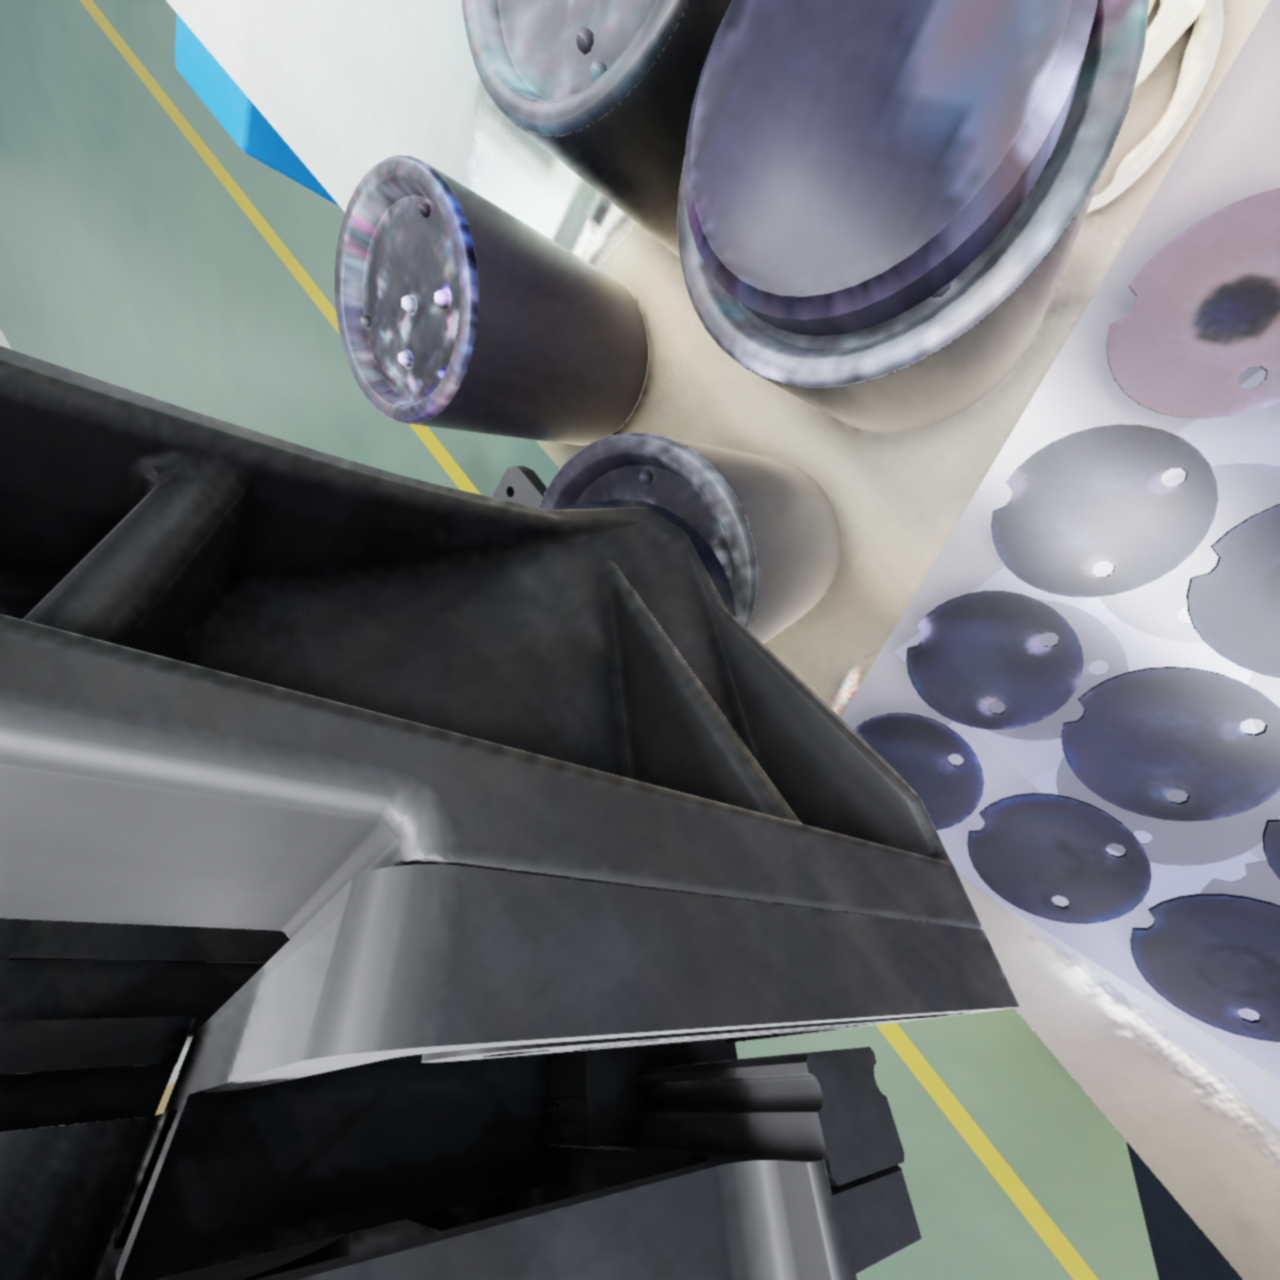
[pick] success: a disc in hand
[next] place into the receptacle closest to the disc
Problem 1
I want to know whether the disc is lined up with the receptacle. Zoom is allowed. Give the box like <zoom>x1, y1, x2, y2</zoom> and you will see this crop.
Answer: <zoom>390, 380, 840, 830</zoom>
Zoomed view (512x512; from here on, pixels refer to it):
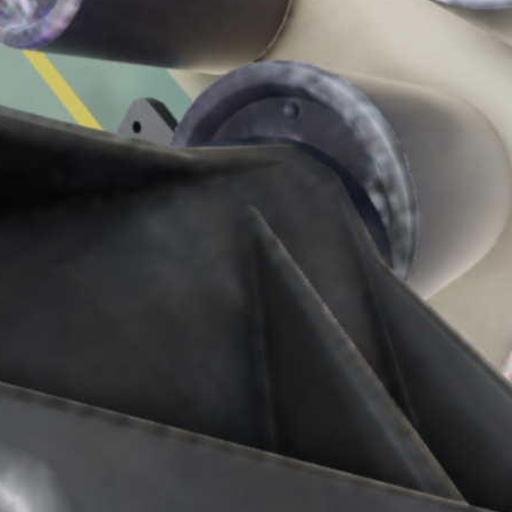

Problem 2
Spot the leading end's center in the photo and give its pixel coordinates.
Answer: (270, 267)

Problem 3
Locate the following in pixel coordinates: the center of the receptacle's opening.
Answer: (266, 223)

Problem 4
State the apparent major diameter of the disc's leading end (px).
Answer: 258 px

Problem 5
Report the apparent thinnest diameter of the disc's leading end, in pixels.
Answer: 212 px

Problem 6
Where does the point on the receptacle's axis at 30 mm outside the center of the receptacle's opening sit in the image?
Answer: (178, 243)

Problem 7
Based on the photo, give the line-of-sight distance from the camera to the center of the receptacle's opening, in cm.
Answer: 13.4 cm

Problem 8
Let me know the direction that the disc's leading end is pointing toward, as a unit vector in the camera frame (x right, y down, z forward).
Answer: [0.48, -0.30, 0.82]

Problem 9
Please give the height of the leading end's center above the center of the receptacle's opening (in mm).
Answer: 5.7 mm

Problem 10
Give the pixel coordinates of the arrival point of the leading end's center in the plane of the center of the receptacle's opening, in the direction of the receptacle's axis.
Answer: (284, 263)

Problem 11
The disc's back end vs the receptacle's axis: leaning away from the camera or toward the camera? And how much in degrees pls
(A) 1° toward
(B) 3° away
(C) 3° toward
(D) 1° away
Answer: C

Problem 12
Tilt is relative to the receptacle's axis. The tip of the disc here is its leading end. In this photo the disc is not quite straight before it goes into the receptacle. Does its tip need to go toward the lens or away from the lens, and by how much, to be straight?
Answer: Toward the lens, 3°

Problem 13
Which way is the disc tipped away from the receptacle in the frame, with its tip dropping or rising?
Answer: rising

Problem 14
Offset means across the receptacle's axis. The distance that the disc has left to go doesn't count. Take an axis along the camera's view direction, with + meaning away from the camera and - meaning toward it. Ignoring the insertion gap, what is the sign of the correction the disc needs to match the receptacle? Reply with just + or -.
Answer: +

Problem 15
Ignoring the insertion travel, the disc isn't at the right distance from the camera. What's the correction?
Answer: Move it farther from the camera.

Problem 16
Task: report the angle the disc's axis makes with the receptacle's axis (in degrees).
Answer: 5°
